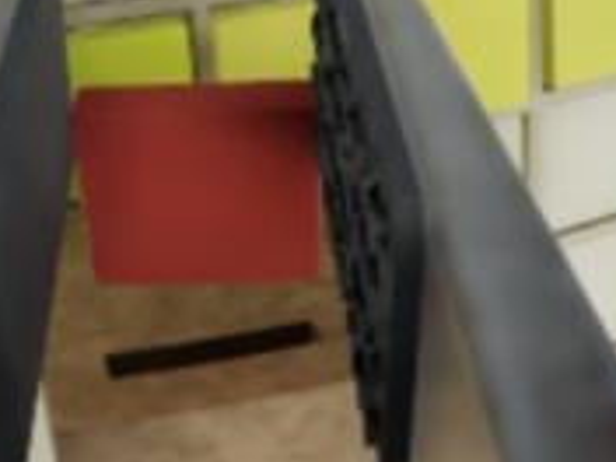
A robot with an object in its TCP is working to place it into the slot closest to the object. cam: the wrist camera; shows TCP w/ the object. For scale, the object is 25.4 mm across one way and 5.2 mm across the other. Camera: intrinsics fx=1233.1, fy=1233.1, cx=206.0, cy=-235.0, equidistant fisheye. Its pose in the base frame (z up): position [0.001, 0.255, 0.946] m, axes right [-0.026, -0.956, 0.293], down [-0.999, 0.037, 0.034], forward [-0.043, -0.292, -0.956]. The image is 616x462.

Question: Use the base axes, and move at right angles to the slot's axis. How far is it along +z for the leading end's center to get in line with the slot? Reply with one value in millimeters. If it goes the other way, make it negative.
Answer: -3.6
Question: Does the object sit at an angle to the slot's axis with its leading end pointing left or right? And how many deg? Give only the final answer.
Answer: 0°
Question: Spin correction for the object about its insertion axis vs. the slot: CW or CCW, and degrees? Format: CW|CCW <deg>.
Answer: CCW 14
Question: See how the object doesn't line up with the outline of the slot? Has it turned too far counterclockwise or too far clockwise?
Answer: clockwise
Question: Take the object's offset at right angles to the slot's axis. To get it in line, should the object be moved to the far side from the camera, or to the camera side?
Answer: To the far side from the camera, 3.7 mm.
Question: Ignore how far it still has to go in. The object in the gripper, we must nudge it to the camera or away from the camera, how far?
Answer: Away from the camera, 3.7 mm.
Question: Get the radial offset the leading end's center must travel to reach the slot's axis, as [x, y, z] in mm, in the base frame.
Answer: [0.0, -0.8, -3.6]
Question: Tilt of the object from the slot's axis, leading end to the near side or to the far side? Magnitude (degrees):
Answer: 19° to the far side
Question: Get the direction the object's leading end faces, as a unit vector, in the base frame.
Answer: [-0.94, -0.13, -0.31]
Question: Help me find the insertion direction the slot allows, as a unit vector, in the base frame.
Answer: [-1.00, -0.05, 0.00]
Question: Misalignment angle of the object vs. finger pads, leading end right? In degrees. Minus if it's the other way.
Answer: 1
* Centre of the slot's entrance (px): (213, 350)
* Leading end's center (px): (208, 270)
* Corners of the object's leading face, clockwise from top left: (98, 256), (318, 249), (321, 281), (95, 287)
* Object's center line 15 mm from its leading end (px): (199, 173)
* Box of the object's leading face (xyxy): [95, 249, 321, 287]
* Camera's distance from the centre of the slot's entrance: 15.3 cm
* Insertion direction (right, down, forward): [0.08, 1.00, 0.06]
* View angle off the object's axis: 45°
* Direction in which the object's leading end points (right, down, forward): [0.06, 0.92, 0.38]
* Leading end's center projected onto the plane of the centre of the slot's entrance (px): (216, 365)
